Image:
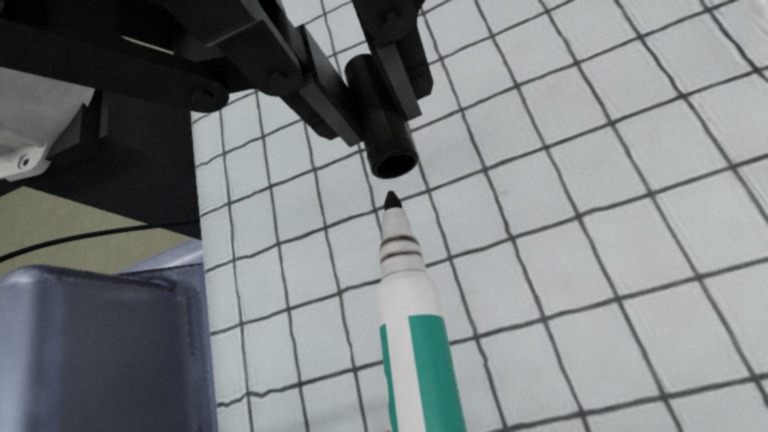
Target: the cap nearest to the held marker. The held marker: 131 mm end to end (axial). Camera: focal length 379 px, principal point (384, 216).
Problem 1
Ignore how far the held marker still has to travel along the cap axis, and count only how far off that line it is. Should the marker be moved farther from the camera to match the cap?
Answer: Yes
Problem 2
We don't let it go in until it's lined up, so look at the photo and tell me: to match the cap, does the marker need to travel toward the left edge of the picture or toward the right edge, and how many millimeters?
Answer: Toward the right edge, 4.0 mm
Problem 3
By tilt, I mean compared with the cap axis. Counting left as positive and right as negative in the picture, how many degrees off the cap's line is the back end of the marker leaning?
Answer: 7°
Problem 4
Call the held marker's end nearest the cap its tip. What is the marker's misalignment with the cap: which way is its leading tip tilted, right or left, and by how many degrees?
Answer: Right, 7 degrees
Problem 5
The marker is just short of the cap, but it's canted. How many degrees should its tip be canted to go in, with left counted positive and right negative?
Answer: +7°
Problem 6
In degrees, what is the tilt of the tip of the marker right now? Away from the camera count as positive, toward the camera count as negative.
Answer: +10°
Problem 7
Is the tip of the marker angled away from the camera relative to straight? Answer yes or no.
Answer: yes
